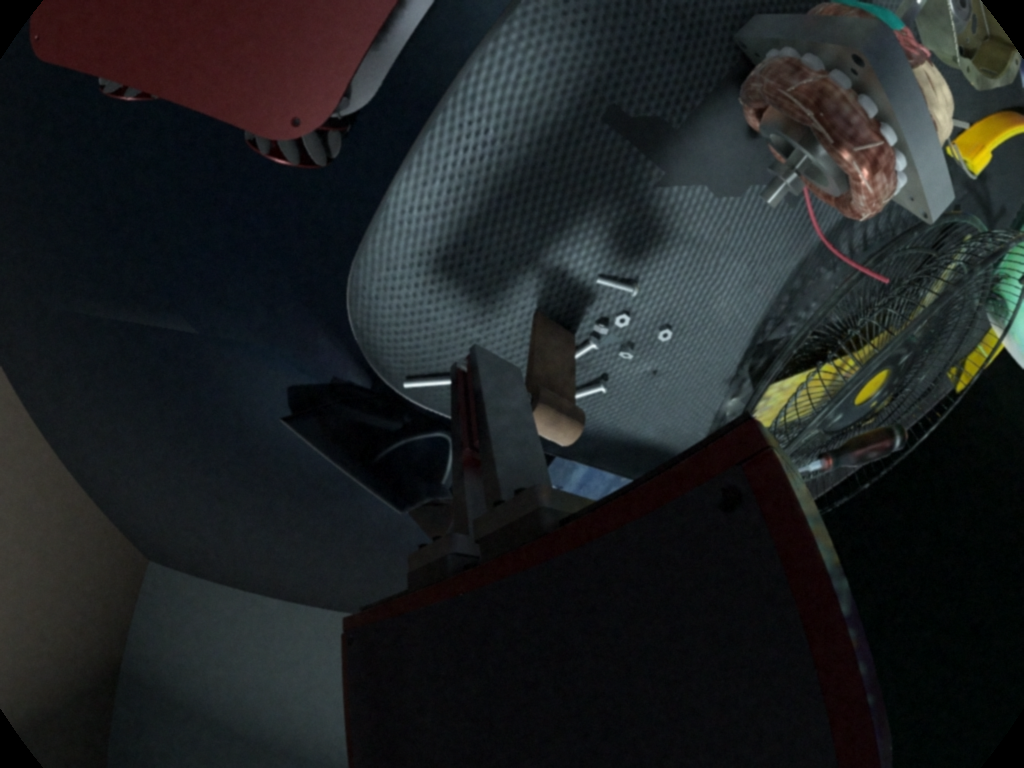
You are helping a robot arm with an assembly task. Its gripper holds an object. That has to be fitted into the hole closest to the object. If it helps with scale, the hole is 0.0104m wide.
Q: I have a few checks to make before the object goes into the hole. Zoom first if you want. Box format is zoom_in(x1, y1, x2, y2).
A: zoom_in(480, 340, 580, 440)
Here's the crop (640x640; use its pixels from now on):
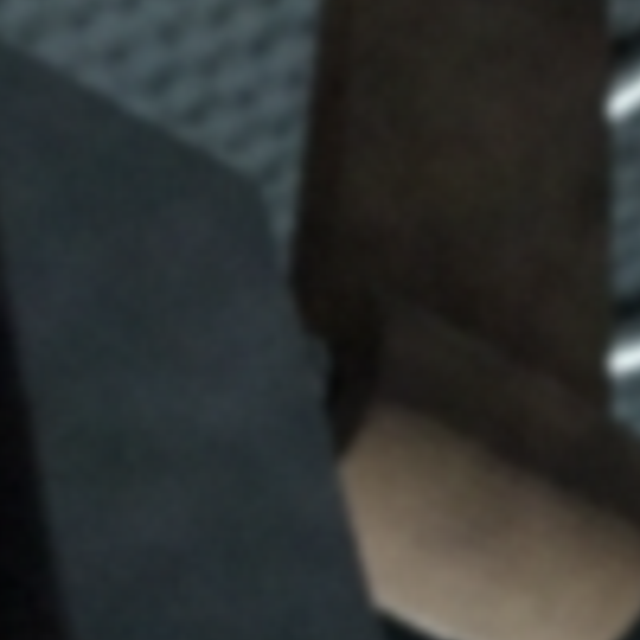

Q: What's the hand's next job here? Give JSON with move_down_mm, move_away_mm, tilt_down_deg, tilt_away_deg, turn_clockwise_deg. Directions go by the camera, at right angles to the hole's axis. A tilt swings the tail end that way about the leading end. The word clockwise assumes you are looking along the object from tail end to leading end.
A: {"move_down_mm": 0.7, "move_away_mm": 1.9, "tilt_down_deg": 3, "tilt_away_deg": 4, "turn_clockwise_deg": 0}
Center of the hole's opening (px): (290, 404)
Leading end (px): (301, 398)
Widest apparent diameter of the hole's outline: 155 px
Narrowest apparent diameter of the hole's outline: 76 px
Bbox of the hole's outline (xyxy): [241, 333, 340, 475]
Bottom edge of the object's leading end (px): (270, 451)
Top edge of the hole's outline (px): (326, 334)
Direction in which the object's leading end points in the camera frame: [0.73, 0.45, 0.51]

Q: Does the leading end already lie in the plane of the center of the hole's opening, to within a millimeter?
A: Yes
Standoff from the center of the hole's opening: 1 mm
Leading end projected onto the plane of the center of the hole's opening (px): (308, 402)
